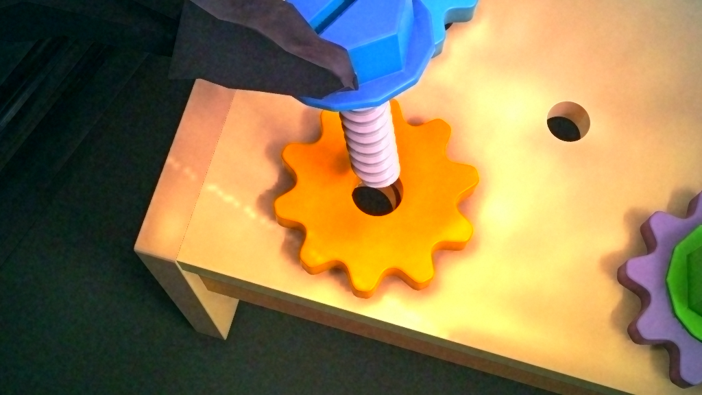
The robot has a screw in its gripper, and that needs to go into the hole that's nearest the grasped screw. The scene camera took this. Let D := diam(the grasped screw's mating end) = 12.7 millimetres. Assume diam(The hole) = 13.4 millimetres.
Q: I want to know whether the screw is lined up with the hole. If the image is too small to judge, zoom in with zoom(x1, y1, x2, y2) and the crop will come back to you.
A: zoom(280, 70, 510, 300)
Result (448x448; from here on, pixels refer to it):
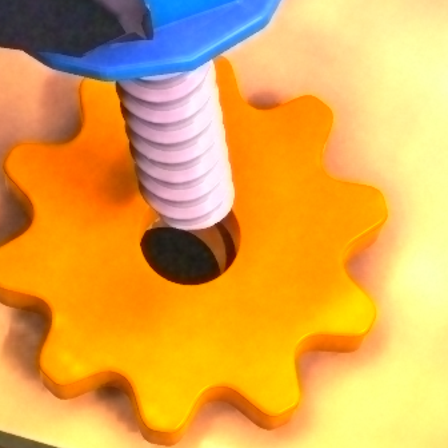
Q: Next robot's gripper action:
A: Swing the screw's upper end 10° to the right and 15° toward the viewer, pivoting on its leading end. Then guide it straight in.
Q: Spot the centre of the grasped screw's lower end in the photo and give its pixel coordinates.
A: (192, 197)
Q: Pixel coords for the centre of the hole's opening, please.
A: (189, 236)
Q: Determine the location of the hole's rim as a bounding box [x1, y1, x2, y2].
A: [139, 188, 239, 284]
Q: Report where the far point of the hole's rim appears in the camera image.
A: (195, 188)
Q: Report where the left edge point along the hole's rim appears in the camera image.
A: (139, 229)
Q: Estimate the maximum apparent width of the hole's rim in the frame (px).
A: 101
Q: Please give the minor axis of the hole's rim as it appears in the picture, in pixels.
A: 95
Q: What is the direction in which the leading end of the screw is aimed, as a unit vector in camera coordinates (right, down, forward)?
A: [0.13, 0.53, 0.84]
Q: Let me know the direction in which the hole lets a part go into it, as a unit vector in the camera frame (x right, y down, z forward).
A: [-0.01, 0.29, 0.96]
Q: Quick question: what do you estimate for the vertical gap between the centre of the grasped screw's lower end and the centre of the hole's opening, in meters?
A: 0.016
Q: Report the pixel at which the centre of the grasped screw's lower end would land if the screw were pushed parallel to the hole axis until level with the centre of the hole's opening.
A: (187, 236)
